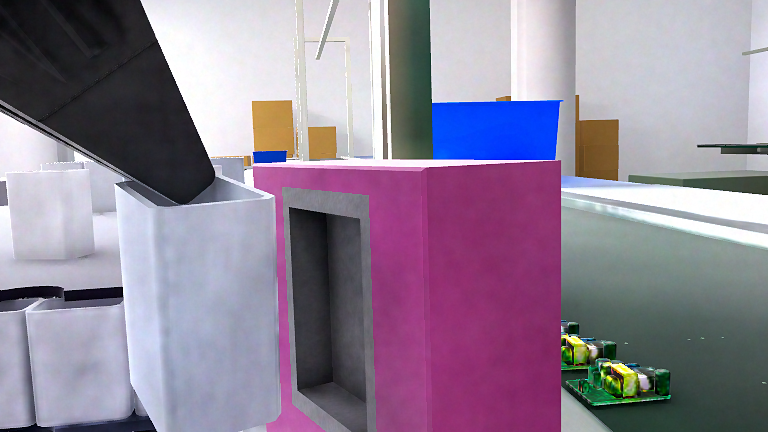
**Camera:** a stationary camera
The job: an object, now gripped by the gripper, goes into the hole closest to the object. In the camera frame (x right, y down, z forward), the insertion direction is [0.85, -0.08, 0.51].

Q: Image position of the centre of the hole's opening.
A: [324, 315]

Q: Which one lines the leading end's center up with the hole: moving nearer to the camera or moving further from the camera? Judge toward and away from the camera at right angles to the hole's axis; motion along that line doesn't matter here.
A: nearer

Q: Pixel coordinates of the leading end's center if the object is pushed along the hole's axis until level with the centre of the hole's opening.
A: [312, 278]

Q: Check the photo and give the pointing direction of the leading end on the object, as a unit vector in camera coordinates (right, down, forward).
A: [0.84, -0.11, 0.53]

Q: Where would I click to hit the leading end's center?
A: [250, 287]

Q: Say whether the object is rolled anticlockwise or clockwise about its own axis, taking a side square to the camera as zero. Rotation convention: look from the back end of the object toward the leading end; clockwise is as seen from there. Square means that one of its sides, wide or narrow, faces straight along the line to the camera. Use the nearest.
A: clockwise

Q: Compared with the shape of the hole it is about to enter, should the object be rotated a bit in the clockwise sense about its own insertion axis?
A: No

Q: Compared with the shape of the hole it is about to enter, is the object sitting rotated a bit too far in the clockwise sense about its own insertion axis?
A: Yes

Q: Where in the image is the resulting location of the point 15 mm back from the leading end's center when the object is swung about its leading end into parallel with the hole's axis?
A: [183, 297]

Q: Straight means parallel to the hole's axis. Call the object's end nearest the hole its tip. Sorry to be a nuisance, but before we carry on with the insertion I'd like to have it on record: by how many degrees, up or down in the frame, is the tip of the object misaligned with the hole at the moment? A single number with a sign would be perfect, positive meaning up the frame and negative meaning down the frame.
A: +2°

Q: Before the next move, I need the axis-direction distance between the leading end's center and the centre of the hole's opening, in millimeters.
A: 15.6

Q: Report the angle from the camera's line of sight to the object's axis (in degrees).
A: 71
